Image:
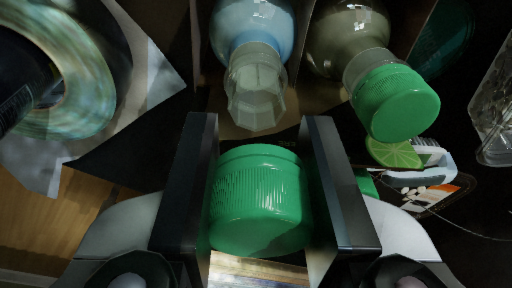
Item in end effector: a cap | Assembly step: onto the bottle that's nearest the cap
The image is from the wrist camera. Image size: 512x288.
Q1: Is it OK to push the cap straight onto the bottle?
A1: Not yet. Swing the cap's rear end 4° towards the camera, pivoting on its leading end. Then slide it straight on.
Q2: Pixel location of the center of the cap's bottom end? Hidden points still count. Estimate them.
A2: [258, 173]
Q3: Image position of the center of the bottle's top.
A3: [257, 109]
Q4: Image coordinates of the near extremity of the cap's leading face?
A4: [256, 142]
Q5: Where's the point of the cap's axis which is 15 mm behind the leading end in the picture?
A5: [259, 226]
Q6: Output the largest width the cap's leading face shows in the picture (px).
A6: 92 px
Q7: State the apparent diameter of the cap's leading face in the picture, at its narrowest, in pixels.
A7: 54 px
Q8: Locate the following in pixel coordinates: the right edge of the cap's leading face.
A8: [304, 172]
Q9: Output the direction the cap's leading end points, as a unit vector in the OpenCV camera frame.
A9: [-0.01, -0.74, 0.67]
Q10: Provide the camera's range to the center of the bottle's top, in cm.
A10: 9.0 cm
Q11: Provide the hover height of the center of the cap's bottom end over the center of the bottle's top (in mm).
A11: 28.7 mm
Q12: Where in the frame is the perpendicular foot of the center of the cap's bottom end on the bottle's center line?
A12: [260, 173]
